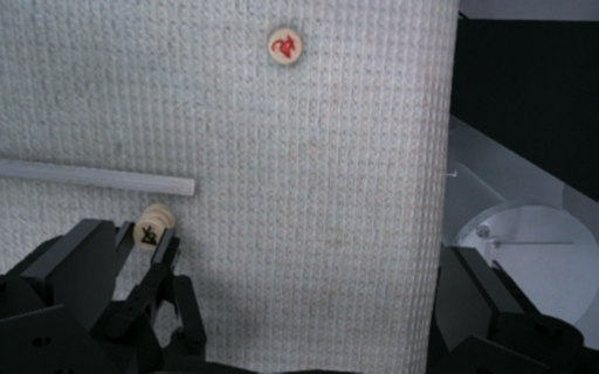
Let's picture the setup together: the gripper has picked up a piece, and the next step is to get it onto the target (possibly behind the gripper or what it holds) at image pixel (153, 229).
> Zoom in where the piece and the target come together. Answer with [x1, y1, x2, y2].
[120, 160, 240, 280]
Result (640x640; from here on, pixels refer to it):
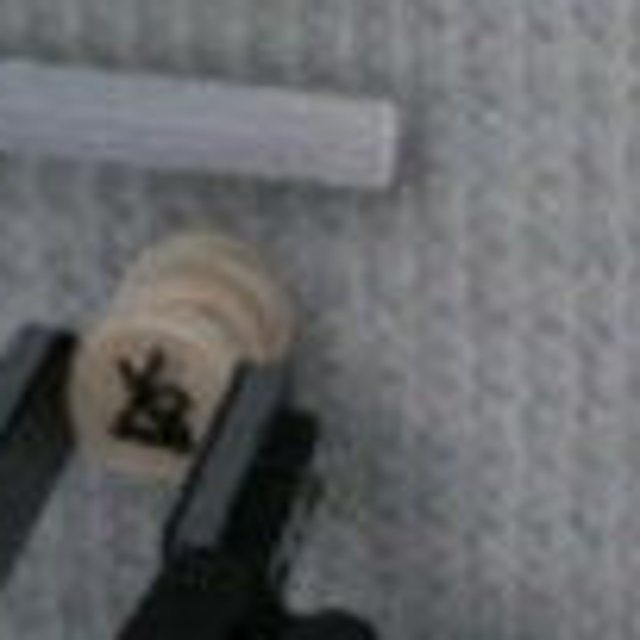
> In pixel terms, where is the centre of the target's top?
(178, 368)
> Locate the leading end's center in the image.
(173, 376)
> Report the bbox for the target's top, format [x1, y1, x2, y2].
[94, 290, 260, 443]
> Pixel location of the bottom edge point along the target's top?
(184, 445)
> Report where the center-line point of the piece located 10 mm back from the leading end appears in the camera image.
(151, 400)
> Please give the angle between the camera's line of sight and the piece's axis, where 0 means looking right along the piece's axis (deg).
27
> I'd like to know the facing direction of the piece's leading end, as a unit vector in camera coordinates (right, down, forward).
[0.06, -0.27, 0.96]
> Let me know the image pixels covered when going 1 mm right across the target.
7.1
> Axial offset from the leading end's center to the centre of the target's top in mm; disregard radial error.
2.3 mm
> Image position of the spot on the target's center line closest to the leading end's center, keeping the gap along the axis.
(174, 374)
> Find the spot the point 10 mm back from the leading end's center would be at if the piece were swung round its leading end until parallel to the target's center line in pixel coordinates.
(157, 402)
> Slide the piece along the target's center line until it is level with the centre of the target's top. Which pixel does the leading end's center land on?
(177, 370)
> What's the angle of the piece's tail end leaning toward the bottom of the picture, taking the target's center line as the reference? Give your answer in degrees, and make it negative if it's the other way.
-1
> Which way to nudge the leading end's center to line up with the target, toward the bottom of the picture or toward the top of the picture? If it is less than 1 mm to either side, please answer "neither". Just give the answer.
neither
